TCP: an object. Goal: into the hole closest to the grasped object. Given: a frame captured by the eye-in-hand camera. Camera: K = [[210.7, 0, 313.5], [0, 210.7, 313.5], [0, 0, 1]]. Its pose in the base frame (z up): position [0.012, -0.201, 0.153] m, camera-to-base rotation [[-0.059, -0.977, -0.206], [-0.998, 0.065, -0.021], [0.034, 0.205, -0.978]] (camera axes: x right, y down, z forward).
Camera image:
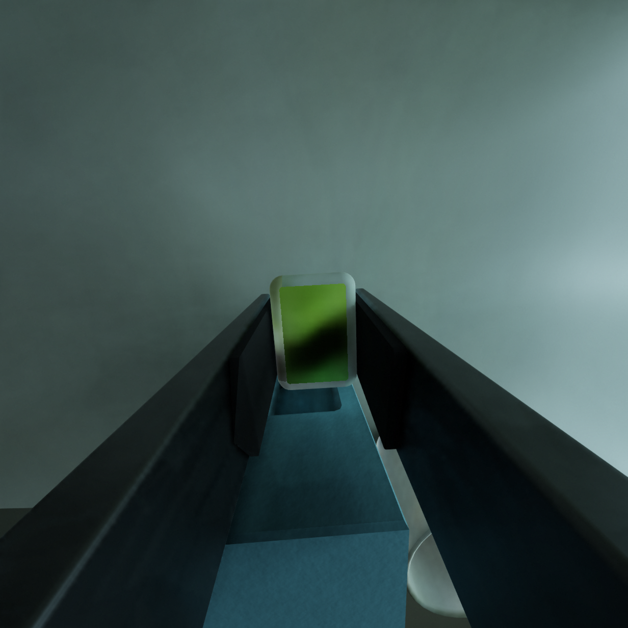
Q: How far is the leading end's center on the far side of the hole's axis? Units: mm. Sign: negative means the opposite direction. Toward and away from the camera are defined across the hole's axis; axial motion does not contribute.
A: -5

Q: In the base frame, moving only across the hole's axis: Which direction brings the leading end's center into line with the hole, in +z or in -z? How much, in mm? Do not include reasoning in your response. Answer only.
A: -z, 5 mm

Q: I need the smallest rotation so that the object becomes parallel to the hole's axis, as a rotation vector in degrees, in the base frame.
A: [0, -1, 0]

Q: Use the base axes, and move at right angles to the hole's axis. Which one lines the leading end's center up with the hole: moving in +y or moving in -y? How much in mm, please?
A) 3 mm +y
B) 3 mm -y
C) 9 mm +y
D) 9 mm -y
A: C

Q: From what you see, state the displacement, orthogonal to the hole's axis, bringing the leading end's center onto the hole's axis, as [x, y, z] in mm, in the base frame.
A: [0.0, 8.5, -5.0]

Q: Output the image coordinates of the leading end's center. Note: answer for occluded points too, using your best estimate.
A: x=316, y=360

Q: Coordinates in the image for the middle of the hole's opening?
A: x=301, y=374

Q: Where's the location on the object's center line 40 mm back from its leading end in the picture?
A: x=311, y=281

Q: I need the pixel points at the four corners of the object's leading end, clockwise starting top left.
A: x=293, y=343, x=335, y=340, x=354, y=388, x=281, y=393

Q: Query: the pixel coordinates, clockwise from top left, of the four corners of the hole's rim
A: x=276, y=353, x=327, y=350, x=343, y=410, x=253, y=416

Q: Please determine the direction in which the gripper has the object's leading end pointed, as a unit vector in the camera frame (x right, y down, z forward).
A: [0.06, 0.98, 0.18]

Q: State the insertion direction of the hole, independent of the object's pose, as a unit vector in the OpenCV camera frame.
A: [0.06, 0.98, 0.21]

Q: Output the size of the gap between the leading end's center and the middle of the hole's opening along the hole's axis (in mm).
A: 10 mm

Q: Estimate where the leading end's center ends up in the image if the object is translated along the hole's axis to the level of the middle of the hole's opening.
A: x=317, y=377

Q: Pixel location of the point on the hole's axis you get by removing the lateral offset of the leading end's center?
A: x=299, y=357

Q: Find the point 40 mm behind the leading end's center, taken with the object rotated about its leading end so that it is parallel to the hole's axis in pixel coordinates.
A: x=311, y=281
